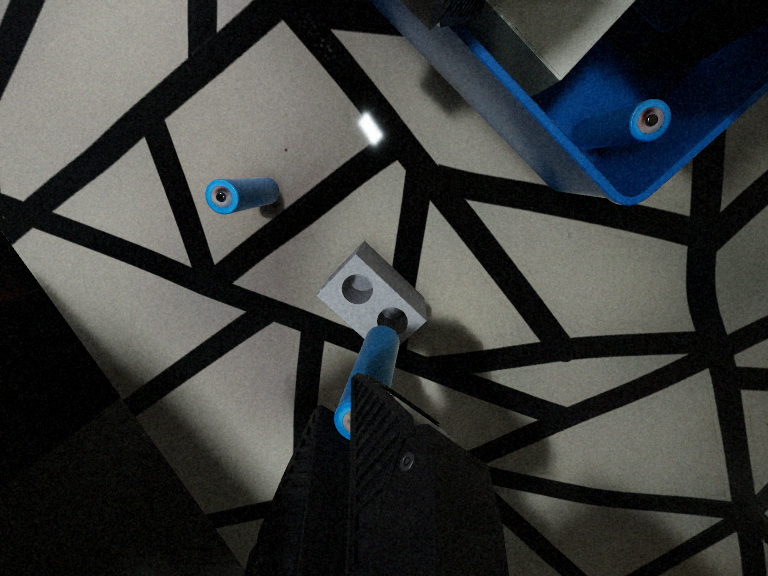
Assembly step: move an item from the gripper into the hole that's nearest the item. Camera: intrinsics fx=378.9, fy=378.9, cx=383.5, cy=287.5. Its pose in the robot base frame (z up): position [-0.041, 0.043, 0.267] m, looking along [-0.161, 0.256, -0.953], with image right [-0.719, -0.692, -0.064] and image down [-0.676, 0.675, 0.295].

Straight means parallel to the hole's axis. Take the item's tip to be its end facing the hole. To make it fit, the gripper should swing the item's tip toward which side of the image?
Left
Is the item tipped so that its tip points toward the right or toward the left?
Its tip points toward the right.
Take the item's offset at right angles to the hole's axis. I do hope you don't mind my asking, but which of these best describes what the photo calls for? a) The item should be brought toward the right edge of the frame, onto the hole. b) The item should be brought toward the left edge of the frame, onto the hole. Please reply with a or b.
a
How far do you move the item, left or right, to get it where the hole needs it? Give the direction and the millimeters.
4.1 mm right
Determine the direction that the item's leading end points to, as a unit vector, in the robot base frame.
[-0.03, -0.07, -1.00]
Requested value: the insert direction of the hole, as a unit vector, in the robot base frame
[0.00, 0.00, -1.00]
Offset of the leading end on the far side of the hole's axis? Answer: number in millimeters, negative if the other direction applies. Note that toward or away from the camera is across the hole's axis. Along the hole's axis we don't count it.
-3.4
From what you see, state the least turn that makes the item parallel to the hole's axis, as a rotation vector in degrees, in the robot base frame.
[4, -1, 0]
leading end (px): (382, 340)
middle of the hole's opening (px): (392, 321)
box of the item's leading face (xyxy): [365, 325, 399, 355]
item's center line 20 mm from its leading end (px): (376, 359)
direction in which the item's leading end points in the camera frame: [0.13, -0.33, 0.94]
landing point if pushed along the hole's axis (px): (386, 315)
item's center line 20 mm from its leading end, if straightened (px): (379, 358)
